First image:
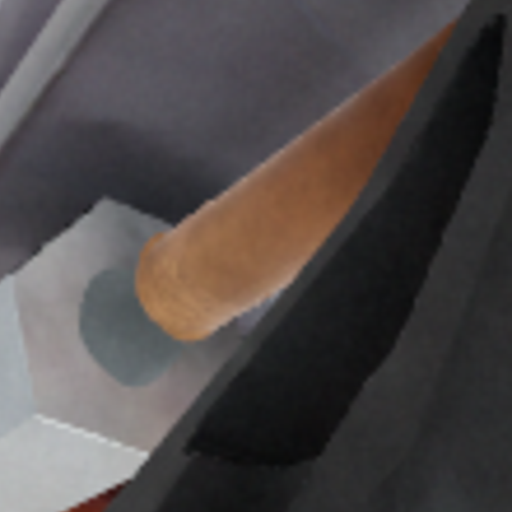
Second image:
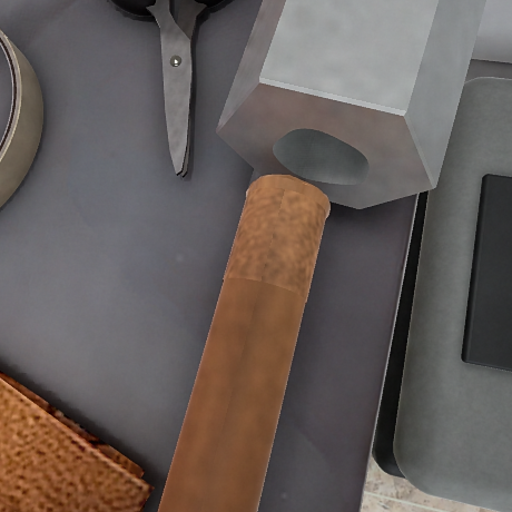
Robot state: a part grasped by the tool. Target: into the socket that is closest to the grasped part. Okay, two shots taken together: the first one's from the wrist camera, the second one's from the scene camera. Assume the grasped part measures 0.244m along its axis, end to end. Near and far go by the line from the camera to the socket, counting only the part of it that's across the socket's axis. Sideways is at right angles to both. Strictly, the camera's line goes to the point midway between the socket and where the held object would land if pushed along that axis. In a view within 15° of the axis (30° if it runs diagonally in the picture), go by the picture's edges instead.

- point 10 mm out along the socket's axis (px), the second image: (306, 205)
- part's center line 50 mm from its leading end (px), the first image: (313, 201)
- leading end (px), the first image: (185, 284)
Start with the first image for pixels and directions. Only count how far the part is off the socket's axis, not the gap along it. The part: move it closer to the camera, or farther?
Closer
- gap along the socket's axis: 6.0 mm
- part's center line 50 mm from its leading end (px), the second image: (229, 426)
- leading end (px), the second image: (289, 194)
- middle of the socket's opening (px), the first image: (134, 323)
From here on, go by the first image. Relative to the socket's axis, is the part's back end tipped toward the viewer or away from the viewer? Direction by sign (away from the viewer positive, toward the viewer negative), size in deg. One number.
-6
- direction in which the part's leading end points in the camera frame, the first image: [-0.52, 0.42, 0.74]
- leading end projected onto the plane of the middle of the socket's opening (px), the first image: (170, 295)
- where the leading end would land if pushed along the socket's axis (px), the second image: (297, 170)
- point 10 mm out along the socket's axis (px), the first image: (160, 306)
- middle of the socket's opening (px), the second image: (320, 160)
